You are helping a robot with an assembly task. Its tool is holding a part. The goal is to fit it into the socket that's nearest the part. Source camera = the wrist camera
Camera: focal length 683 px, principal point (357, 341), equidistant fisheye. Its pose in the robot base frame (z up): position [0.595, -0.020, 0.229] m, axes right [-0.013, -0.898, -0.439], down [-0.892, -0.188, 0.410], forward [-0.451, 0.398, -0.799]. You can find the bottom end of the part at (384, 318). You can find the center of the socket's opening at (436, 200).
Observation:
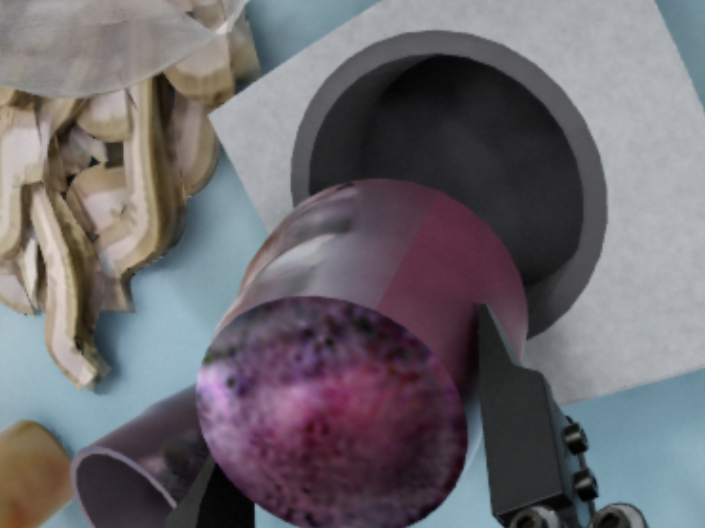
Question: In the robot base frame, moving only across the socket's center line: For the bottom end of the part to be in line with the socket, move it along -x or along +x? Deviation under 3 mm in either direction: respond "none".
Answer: +x
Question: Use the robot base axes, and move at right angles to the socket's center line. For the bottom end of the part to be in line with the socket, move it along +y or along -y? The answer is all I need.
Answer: -y
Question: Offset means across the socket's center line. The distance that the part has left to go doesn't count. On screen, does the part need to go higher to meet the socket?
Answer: Yes
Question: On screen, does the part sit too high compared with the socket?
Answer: No
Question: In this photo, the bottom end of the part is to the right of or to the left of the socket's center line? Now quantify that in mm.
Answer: 8.8 mm left
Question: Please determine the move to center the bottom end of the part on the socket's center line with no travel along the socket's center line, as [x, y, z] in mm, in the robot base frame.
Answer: [32.5, -9.3, 0.0]
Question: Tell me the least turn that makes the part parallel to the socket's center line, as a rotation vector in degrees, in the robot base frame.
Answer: [-12, -1, 0]
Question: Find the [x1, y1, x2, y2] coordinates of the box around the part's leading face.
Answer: [253, 179, 527, 438]
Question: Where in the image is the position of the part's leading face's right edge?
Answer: (527, 334)
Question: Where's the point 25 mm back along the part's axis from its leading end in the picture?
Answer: (364, 356)
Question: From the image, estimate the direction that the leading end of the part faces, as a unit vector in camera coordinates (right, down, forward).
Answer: [0.25, -0.42, 0.87]
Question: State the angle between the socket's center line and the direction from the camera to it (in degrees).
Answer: 24
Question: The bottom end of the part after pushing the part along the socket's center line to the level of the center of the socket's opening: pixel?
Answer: (405, 298)
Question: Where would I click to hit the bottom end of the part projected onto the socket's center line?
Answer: (416, 214)
